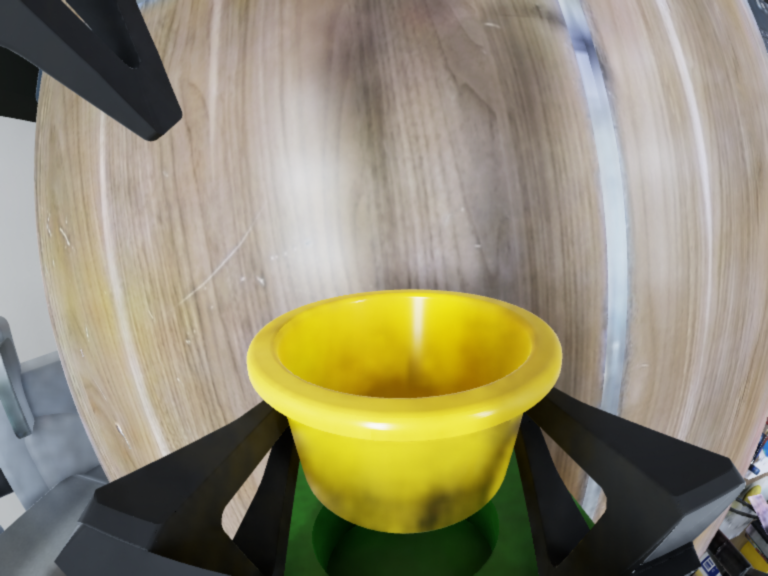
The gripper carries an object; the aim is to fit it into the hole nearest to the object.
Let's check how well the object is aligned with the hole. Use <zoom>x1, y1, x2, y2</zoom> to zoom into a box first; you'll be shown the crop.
<zoom>240, 226, 590, 576</zoom>
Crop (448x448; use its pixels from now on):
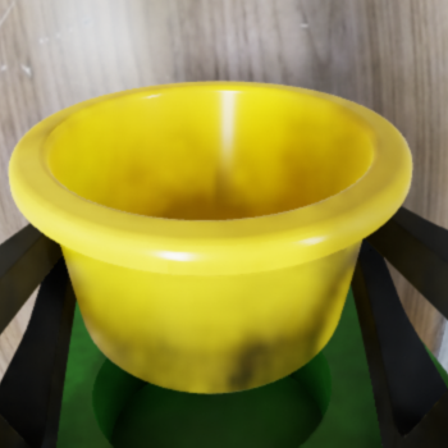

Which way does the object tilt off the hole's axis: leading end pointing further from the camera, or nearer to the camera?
Further

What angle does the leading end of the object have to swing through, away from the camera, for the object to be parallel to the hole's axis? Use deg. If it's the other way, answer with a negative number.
-5

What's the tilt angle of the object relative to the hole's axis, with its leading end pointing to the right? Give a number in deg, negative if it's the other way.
-4

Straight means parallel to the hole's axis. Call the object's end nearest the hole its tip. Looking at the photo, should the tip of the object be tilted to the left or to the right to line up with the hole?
To the right.

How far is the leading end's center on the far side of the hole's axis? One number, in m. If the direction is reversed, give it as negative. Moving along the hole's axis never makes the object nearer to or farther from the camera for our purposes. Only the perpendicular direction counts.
-0.0008

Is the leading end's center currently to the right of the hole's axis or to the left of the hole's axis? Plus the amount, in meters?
Right, 0.0031 m
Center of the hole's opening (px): x=210, y=381
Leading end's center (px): x=211, y=296
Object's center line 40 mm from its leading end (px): x=210, y=161
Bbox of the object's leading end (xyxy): [84, 228, 338, 397]
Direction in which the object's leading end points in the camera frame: [0.04, 0.97, 0.25]
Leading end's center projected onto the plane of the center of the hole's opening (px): x=221, y=382
